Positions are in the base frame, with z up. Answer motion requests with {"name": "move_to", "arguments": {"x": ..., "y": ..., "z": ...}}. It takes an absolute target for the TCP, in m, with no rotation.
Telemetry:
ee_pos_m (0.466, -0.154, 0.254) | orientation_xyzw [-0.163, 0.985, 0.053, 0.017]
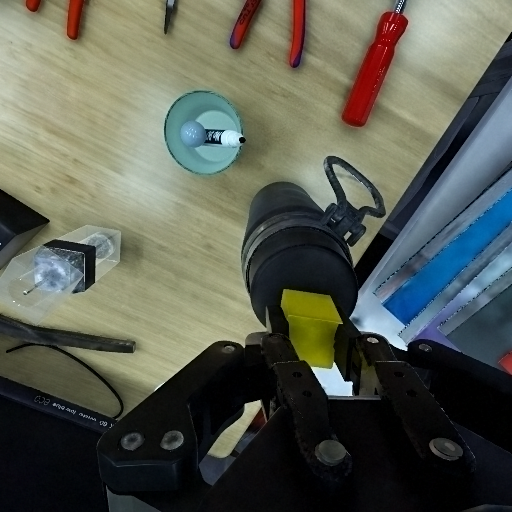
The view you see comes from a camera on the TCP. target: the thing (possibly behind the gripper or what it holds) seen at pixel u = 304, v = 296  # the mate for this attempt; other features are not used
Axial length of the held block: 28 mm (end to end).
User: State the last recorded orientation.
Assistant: [-0.163, 0.985, 0.053, 0.017]

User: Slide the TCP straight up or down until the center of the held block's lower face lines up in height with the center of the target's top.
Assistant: {"name": "move_to", "arguments": {"x": 0.466, "y": -0.154, "z": 0.244}}

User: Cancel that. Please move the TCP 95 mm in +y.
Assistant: {"name": "move_to", "arguments": {"x": 0.466, "y": -0.059, "z": 0.254}}
